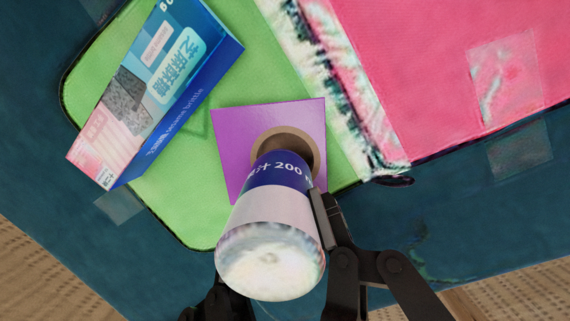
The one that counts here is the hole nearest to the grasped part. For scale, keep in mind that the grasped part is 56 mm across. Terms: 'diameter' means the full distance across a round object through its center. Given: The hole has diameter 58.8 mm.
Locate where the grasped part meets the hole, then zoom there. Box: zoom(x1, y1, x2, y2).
zoom(130, 61, 390, 321)
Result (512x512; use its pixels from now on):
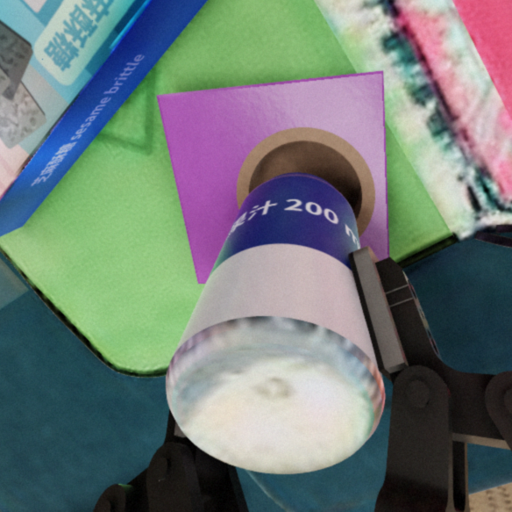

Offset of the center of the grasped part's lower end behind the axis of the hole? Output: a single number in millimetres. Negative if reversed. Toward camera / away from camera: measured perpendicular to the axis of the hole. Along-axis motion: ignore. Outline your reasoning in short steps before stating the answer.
Leading end at [297, 218], hole at [304, 197]
Gap along the axis ≈ 10.0 mm
Pushed straight in, it lands at [300, 211]
Its miss has a component of 14.2 px away from the viewer
Scale that way ≈ 1.8 px/mm
Offset = 14.2 / 1.8 = 7.9 mm
Answer: 7.9

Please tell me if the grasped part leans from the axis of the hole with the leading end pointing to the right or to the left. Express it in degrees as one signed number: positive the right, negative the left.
-5

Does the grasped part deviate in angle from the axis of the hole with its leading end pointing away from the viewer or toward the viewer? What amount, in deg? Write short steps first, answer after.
Leading end at [297, 218]
50 mm back along its center line: [289, 284]
If it were straight, that would be at [281, 269]
The difference has a component of 11.7 px away from the viewer
At about 2.36 px/mm, that's 11.7 / 2.36 = 5.0 mm
Its tail end leans asin(5.0 / 50) = 6° that way, so its leading end points toward the viewer
Answer: Toward, 6°
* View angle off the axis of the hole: 20°
